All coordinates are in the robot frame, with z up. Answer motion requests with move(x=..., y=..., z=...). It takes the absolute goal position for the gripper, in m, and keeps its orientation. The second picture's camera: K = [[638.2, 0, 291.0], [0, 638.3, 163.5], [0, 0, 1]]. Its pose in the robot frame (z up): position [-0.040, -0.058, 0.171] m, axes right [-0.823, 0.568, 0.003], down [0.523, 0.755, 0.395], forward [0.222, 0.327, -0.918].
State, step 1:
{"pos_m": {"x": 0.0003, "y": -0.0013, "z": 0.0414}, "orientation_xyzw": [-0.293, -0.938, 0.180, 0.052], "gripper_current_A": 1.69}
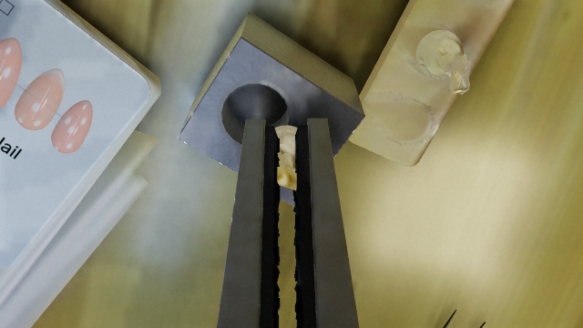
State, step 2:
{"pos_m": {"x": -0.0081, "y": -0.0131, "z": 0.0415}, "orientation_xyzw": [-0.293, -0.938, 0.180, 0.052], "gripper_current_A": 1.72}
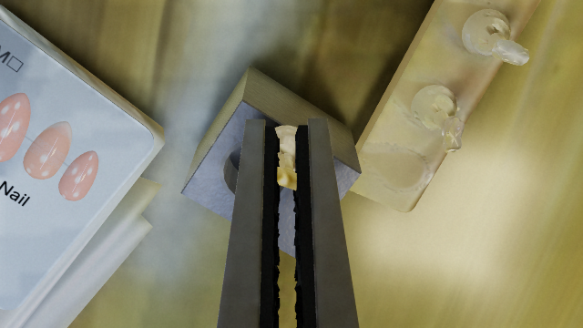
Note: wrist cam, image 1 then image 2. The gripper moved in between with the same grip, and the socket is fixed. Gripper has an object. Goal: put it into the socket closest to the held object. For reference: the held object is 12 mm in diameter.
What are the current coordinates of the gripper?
{"x": -0.0081, "y": -0.0131, "z": 0.0415}
